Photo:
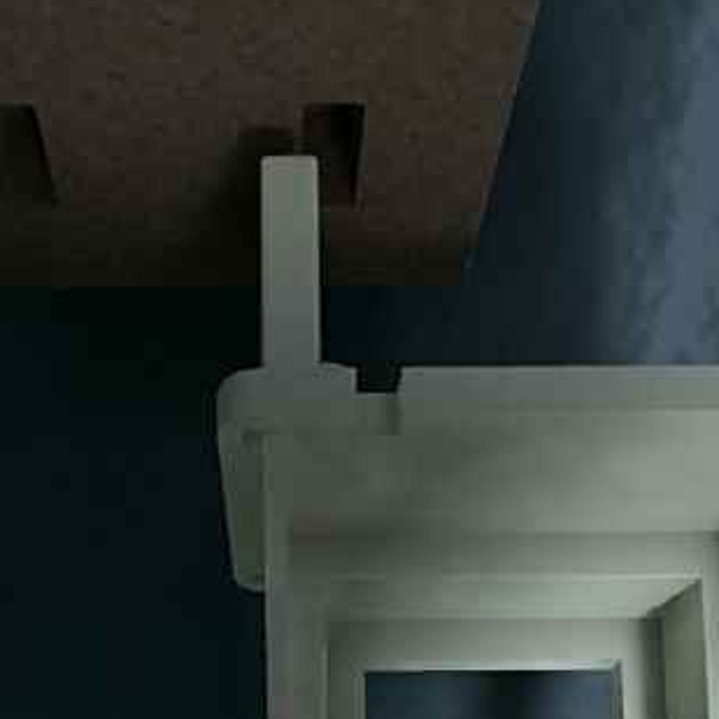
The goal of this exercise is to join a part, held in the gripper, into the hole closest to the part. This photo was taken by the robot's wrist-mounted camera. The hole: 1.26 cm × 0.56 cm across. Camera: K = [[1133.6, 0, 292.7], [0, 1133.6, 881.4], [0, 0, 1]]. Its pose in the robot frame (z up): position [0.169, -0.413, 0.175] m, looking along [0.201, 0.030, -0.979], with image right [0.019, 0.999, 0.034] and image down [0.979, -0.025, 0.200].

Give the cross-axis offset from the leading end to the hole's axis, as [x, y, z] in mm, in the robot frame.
[0.5, 4.2, -1.4]
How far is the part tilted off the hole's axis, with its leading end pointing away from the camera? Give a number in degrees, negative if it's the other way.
-1.1
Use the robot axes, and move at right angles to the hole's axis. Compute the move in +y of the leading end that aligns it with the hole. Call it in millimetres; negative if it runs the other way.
4.2
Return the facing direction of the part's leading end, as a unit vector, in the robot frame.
[-0.95, 0.02, -0.31]
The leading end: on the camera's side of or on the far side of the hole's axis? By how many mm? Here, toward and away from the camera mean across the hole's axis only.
1.8 mm to the camera's side
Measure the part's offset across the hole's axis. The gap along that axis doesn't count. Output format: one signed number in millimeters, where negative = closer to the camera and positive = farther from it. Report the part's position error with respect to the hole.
-1.8
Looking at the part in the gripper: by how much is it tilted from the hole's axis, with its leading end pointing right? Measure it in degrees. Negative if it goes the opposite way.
1.2
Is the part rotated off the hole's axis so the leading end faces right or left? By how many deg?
1.2° right
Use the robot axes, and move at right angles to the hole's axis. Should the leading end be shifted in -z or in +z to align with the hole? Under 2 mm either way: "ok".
ok
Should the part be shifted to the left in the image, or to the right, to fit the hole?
It should be shifted to the right.
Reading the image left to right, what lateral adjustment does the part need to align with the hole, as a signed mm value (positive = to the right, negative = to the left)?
+4.0 mm
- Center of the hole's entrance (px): (330, 157)
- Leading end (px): (288, 201)
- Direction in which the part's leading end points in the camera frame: [-0.01, -0.99, 0.12]
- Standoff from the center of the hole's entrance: 5.7 mm
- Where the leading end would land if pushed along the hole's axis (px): (286, 145)
